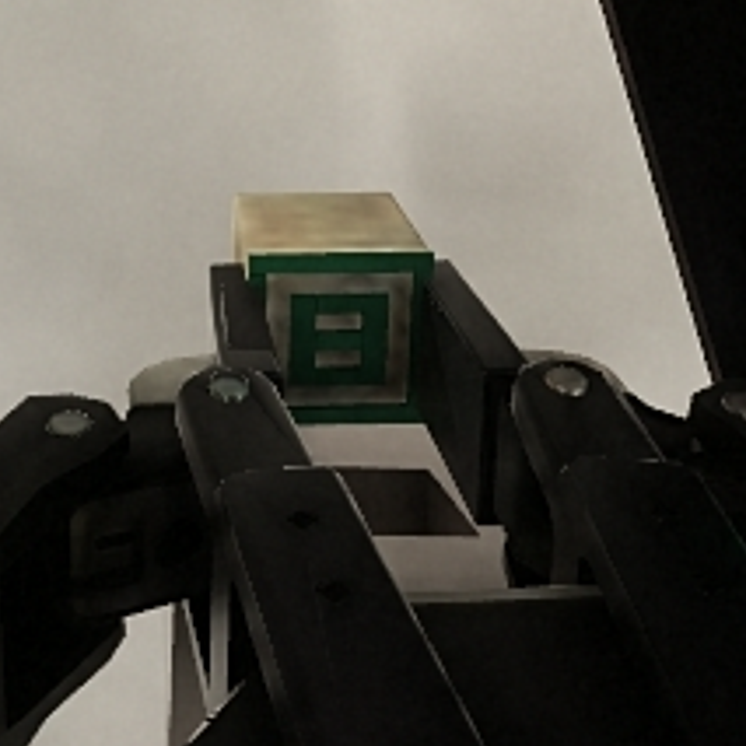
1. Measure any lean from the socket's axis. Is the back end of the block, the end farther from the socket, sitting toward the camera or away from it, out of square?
Toward the camera
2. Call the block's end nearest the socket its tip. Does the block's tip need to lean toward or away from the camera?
It needs to lean toward the camera.
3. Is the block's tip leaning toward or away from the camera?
It's leaning away from the camera.
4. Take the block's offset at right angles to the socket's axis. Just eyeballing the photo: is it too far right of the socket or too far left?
It's too far left.
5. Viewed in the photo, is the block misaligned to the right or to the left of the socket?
Left
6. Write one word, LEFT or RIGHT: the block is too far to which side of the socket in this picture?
LEFT
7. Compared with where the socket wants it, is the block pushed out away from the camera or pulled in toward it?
Pushed out
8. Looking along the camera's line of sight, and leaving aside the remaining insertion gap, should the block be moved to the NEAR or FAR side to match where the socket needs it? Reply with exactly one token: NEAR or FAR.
NEAR
